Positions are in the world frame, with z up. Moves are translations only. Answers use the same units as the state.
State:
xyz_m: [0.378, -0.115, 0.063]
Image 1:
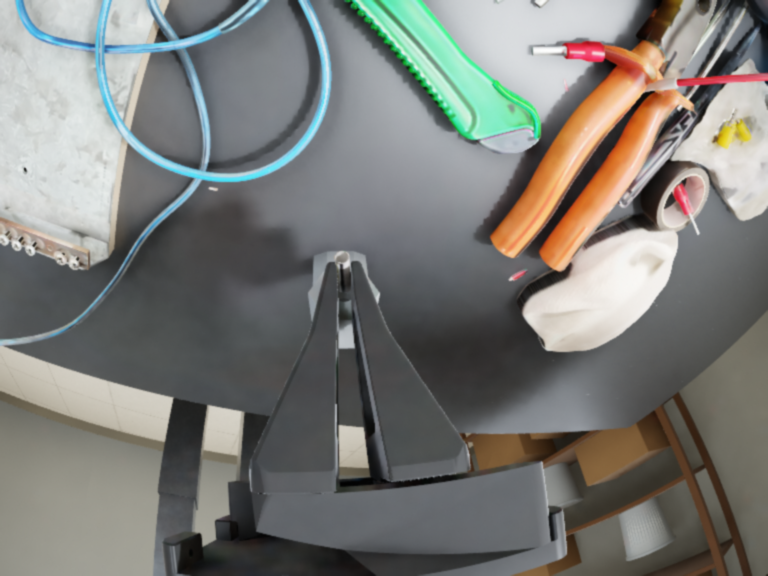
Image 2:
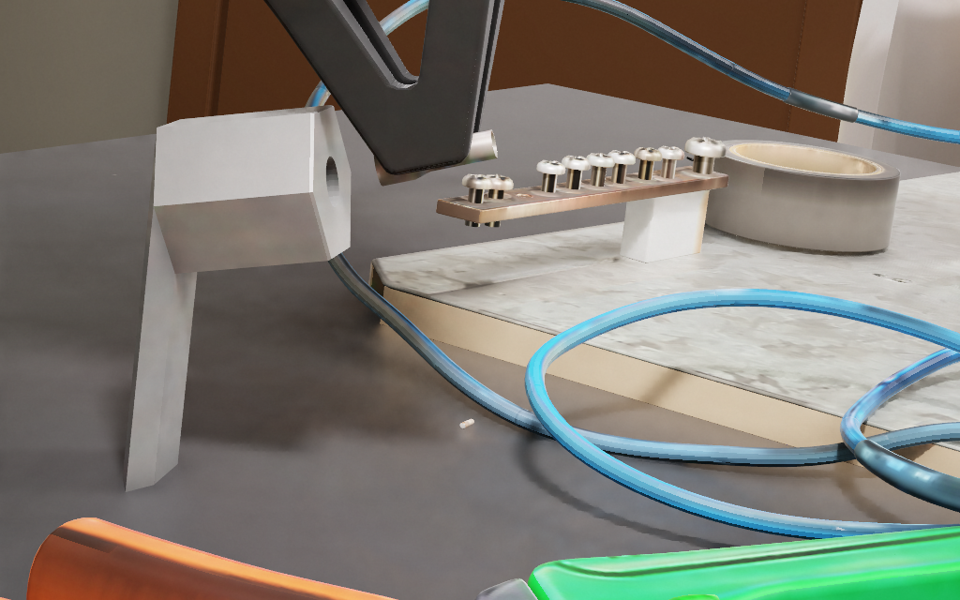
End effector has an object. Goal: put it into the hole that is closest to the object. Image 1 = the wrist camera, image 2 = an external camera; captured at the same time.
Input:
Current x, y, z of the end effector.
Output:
[0.378, -0.115, 0.063]
